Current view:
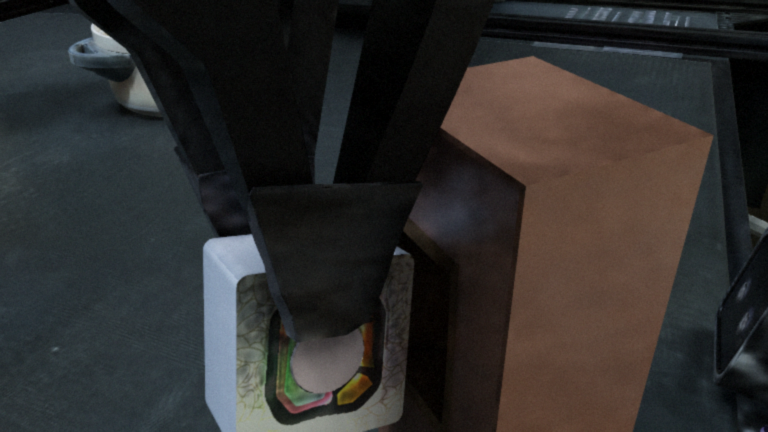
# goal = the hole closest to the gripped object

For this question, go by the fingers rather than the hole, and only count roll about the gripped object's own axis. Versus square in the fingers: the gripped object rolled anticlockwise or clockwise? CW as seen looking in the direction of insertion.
Clockwise
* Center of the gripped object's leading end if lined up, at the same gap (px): (390, 332)
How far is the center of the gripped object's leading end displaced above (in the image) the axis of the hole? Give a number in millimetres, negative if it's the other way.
3.3
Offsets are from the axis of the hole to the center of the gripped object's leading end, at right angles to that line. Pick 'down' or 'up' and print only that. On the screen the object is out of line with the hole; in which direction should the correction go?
down
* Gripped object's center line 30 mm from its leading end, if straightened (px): (253, 362)
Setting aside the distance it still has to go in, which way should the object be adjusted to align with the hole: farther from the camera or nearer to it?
Nearer
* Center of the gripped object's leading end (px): (383, 319)
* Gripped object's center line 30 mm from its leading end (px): (253, 343)
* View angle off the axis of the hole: 67 degrees
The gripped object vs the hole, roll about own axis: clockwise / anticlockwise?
Anticlockwise
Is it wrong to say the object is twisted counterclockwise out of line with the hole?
No
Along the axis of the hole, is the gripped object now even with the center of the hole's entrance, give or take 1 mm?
No
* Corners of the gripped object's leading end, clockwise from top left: (364, 223), (415, 253), (402, 420), (356, 373)
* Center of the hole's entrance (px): (417, 323)
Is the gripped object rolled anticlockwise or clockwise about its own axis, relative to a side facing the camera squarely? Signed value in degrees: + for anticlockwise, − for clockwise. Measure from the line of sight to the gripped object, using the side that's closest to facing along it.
-28
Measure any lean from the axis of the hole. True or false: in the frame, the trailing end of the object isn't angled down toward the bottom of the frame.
True
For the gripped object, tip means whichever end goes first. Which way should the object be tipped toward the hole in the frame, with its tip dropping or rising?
rising
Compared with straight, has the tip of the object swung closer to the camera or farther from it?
farther
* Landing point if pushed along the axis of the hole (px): (409, 310)
